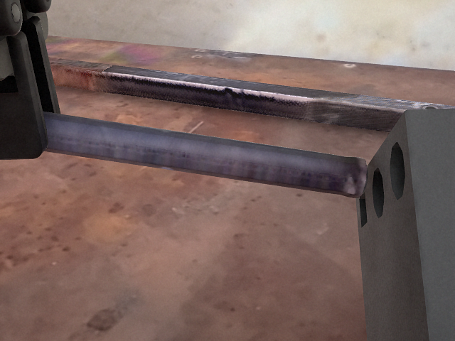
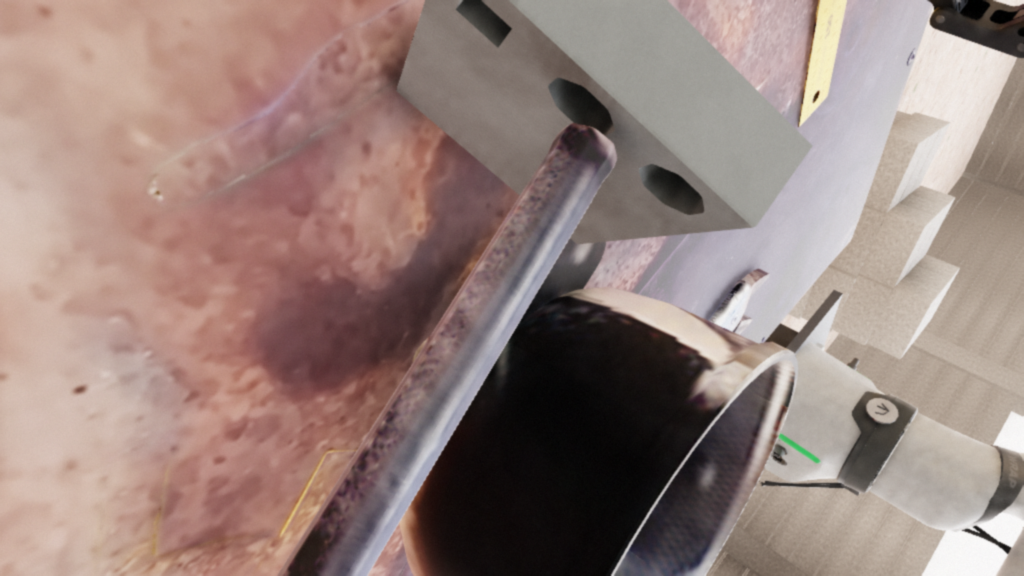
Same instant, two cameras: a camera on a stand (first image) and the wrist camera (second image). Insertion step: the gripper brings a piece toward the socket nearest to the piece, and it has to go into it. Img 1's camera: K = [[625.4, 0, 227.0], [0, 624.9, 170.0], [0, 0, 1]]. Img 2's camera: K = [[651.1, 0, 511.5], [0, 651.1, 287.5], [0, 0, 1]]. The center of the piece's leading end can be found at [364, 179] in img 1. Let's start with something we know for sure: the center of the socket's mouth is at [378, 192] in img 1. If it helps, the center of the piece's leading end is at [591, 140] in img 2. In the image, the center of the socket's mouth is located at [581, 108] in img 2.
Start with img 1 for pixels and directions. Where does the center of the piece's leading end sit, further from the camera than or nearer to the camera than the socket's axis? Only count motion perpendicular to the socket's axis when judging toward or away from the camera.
nearer
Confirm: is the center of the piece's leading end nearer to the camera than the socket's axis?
yes
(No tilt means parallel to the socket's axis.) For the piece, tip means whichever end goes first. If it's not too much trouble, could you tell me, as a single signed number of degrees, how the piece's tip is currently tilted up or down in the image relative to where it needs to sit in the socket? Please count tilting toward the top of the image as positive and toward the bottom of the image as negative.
-9.8°
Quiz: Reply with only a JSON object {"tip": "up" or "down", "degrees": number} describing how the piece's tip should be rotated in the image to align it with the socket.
{"tip": "up", "degrees": 9.8}
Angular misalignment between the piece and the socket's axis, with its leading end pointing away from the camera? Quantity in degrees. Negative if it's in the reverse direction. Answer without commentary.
0.9
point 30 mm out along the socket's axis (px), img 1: [284, 195]
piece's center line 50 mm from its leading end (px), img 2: [456, 358]
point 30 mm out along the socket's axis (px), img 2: [490, 225]
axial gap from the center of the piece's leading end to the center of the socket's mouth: 4.9 mm
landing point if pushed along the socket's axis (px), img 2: [606, 121]
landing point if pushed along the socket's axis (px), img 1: [380, 178]
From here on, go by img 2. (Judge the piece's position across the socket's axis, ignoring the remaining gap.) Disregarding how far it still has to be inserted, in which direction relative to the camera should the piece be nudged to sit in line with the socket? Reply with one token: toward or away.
away
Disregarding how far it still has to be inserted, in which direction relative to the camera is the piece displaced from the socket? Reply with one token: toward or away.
toward
